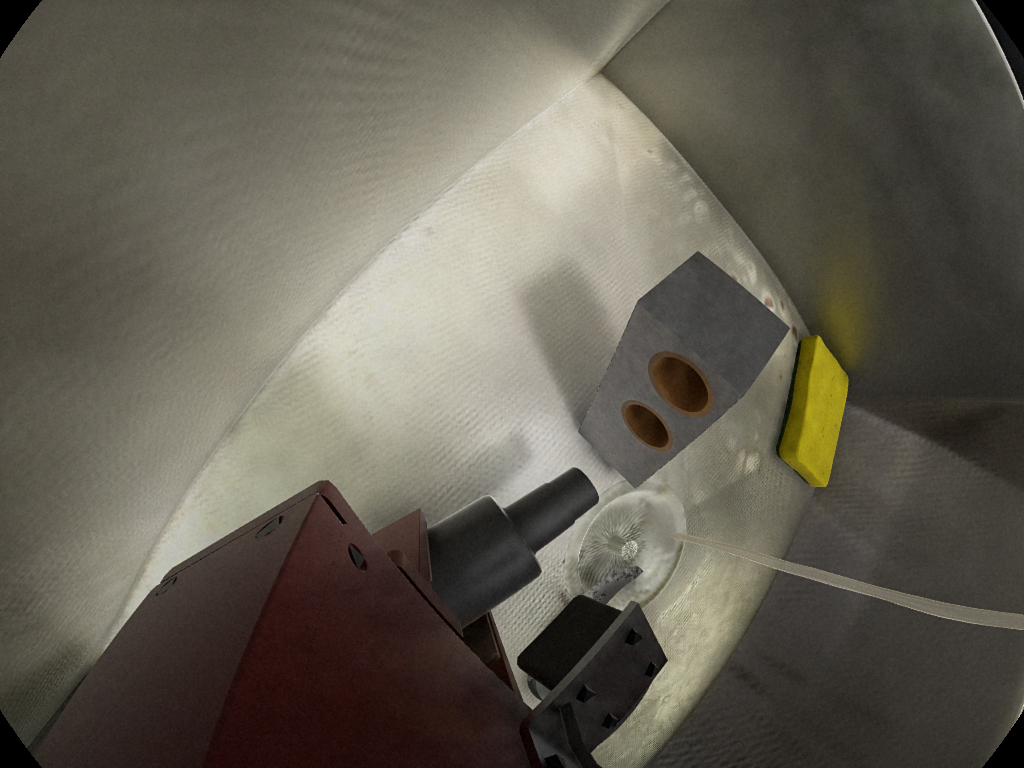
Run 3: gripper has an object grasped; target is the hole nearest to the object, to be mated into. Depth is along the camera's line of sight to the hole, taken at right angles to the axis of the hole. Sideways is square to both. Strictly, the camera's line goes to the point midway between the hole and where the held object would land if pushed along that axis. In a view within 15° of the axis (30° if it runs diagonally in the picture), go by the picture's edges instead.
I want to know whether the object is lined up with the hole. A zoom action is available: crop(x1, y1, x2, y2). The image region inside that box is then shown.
crop(420, 350, 790, 720)
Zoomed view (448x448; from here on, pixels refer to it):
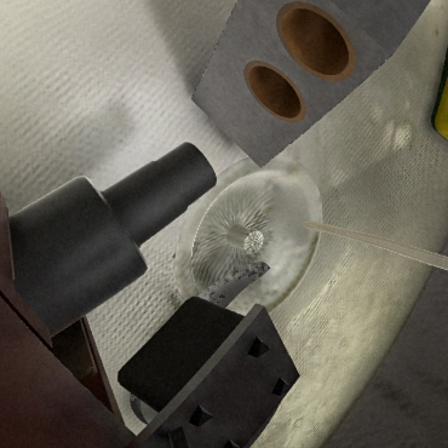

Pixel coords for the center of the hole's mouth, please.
(274,92)

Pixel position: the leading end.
(201,162)

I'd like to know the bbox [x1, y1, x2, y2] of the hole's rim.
[248, 65, 300, 118]

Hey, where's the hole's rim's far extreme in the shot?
(263,103)

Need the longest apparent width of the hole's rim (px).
66

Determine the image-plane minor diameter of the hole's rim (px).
33

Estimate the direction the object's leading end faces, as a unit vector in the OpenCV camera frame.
[0.83, -0.51, 0.23]

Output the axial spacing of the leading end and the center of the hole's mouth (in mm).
31.7

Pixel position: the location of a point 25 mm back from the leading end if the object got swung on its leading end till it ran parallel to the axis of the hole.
(144,215)

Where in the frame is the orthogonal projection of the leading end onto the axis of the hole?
(209,157)

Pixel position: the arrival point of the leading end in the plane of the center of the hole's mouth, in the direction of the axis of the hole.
(264,99)

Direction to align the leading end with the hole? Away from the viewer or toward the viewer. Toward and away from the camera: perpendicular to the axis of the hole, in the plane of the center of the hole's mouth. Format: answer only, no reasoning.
toward

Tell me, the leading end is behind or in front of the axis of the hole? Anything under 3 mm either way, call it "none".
behind

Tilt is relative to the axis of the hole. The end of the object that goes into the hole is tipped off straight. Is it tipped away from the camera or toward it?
toward

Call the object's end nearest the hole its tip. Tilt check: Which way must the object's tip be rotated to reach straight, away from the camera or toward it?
The tip must be rotated 4.0° away from the camera.

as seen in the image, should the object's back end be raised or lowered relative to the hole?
it should be lowered.

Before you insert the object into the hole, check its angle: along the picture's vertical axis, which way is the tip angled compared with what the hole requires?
Down
